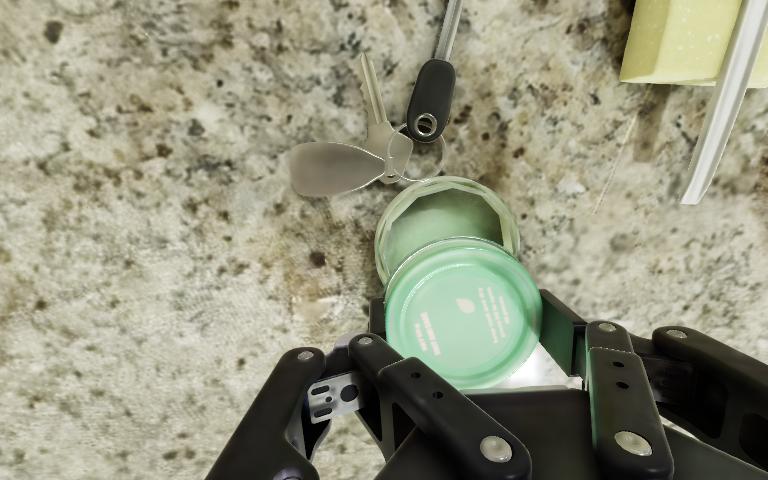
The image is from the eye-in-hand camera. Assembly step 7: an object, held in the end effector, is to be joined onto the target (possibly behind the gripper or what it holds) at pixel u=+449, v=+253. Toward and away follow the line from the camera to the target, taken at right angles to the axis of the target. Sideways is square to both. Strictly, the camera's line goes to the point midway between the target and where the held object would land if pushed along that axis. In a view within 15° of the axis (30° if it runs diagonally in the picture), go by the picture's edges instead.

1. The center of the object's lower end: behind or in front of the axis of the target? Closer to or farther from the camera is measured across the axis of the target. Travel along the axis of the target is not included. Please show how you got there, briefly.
Leading end at (456, 309), target at (449, 253)
Gap along the axis ≈ 3.8 mm
Pushed straight on, it lands at (454, 305)
Its miss has a component of 48.7 px away from the viewer
Scale that way ≈ 1.91 px/mm
Offset = 48.7 / 1.91 = 25.5 mm
Answer: behind
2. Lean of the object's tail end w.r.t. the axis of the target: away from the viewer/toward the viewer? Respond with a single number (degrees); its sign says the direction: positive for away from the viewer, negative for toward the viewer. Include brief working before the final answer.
Leading end at (456, 309)
10 mm back along its center line: (461, 319)
If it were straight, that would be at (462, 321)
The difference has a component of 1.8 px toward the viewer
At about 1.95 px/mm, that's 1.8 / 1.95 = 0.9 mm
Its tail end leans asin(0.9 / 10) = 5° that way, so its leading end points away from the viewer
Answer: -5
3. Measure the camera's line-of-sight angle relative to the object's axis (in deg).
27
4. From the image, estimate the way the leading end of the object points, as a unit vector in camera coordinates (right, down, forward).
[-0.01, -0.23, 0.97]
